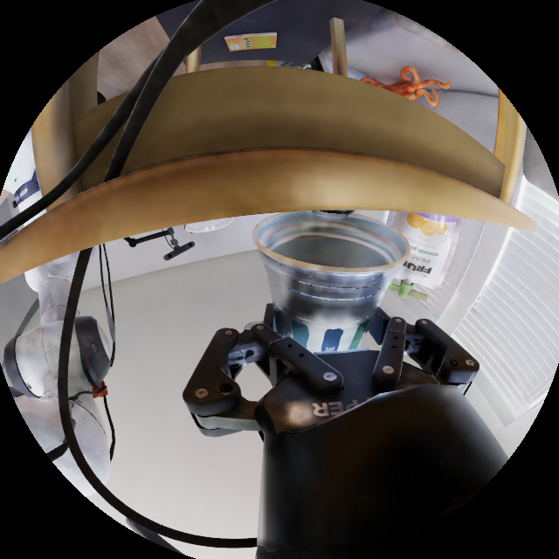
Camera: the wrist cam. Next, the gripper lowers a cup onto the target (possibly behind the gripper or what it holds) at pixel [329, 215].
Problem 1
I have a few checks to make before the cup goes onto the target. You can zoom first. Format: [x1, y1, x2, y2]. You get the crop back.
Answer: [220, 120, 440, 340]
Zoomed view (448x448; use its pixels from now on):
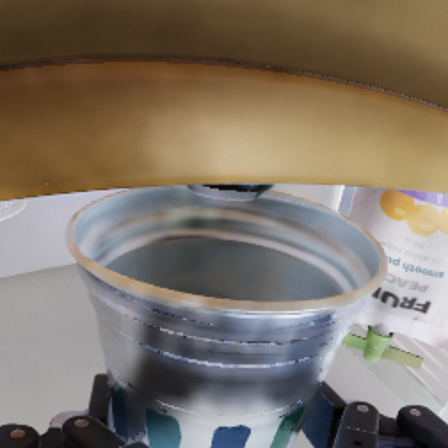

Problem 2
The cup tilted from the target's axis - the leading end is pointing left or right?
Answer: left

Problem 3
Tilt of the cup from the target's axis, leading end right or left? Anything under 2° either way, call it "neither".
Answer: neither

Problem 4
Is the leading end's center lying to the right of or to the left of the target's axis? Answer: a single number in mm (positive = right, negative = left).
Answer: 2.7

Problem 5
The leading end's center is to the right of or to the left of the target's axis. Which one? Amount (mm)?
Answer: 2.7 mm right

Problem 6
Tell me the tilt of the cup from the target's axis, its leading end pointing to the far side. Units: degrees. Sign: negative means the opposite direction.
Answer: 2

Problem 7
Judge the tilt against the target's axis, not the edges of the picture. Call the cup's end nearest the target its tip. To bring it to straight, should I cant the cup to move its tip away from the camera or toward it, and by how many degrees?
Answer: Tip toward the camera, 2°

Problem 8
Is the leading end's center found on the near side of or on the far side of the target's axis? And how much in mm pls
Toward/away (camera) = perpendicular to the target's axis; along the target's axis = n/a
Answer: 1.8 mm to the near side
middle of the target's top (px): (222, 195)
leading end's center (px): (228, 221)
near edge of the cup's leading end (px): (221, 302)
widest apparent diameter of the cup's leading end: 325 px
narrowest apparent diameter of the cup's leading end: 120 px
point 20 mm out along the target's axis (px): (216, 255)
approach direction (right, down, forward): [-0.01, -0.80, -0.60]
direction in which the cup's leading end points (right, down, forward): [-0.03, -0.83, -0.56]
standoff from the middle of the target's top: 7.2 mm
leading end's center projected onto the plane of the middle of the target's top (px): (231, 198)
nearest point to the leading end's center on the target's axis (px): (220, 217)
